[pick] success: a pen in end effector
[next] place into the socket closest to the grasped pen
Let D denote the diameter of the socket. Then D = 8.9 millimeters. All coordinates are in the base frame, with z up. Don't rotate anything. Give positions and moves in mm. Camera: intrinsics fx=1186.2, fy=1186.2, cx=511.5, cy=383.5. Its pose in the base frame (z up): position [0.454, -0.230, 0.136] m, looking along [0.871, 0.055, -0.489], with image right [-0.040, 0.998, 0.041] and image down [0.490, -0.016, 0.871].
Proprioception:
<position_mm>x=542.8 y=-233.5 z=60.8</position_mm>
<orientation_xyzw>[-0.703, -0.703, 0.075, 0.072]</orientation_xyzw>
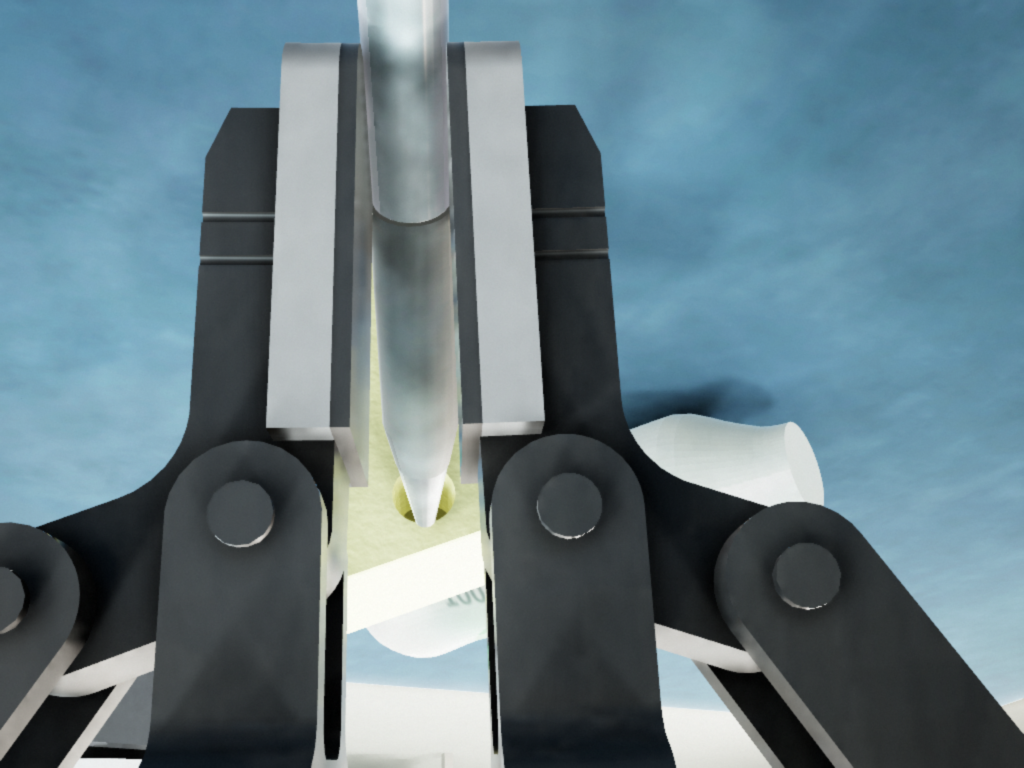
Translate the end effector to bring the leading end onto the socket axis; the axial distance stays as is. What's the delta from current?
x=0.0 y=-0.2 z=-4.3
